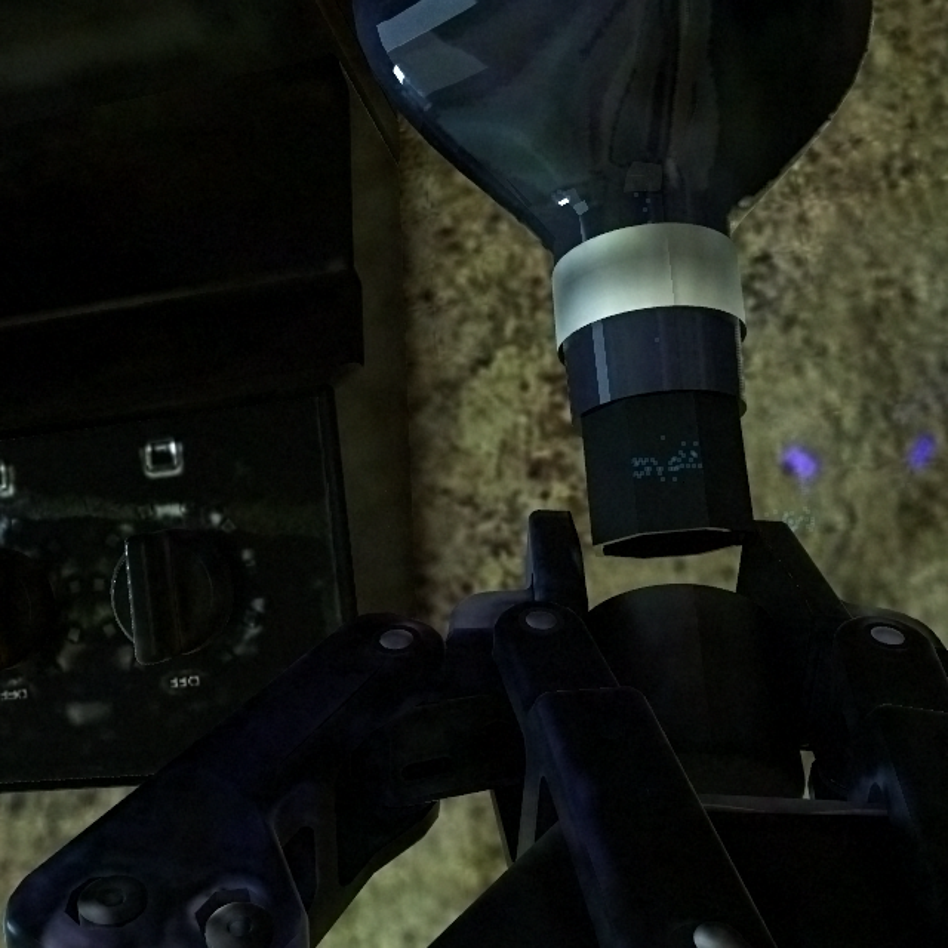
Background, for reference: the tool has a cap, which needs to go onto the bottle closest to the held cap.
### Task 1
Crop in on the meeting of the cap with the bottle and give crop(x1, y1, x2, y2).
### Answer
crop(460, 500, 780, 820)
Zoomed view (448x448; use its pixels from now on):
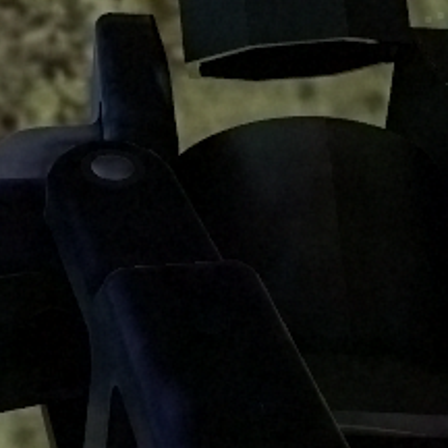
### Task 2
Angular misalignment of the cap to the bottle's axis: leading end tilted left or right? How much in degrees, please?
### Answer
0°
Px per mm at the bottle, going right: 8.9
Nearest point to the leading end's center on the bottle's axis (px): (311, 199)
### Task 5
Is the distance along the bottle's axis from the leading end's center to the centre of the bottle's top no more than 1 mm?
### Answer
No
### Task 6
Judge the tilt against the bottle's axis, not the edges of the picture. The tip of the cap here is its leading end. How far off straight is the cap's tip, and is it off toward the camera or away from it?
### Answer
29°, away from the camera
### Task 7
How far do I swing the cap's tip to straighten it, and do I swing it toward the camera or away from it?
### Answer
29°, toward the camera
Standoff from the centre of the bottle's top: 15.6 mm
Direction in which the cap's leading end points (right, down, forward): [0.05, -0.73, 0.68]
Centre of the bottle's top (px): (295, 62)
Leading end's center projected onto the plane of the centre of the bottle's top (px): (280, 64)
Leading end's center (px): (295, 200)
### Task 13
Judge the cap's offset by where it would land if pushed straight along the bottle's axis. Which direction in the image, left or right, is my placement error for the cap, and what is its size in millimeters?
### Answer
Left, 1.7 mm
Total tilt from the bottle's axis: 29°
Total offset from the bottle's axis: 1.7 mm
